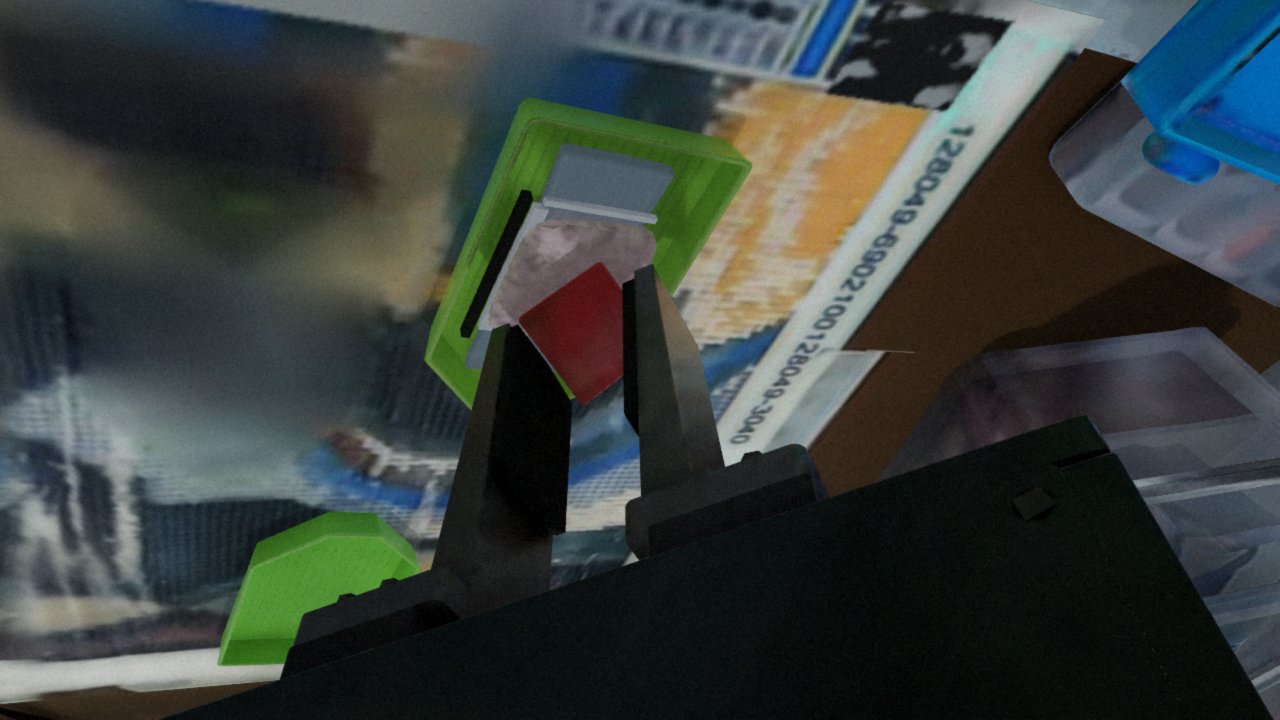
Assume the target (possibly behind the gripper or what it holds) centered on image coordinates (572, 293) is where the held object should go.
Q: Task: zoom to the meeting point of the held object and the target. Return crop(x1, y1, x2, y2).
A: crop(420, 140, 730, 450)
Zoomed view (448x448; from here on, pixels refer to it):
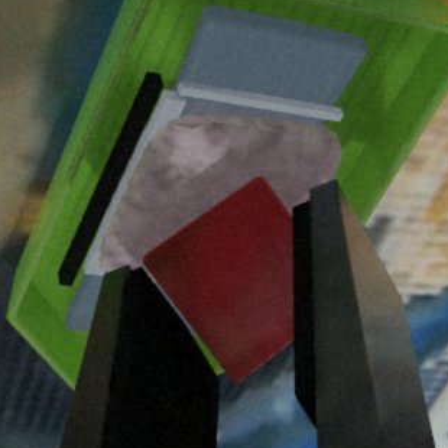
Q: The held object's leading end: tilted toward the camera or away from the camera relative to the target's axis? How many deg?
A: away, 33 degrees
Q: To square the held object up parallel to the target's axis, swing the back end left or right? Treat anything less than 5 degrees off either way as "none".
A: right
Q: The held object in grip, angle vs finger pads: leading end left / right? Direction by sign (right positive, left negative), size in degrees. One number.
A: 1
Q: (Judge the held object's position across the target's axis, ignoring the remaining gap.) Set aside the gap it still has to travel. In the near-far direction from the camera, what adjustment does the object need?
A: Move it nearer the camera.
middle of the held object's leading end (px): [248, 279]
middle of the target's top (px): [221, 221]
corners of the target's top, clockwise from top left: [170, 131], [348, 159], [264, 297], [98, 280]
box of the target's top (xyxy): [98, 131, 348, 297]
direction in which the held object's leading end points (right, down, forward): [0.10, -0.40, 0.91]
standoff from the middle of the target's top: 11.4 mm
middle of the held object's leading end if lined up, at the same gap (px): [235, 279]
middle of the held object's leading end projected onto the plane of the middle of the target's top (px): [234, 221]
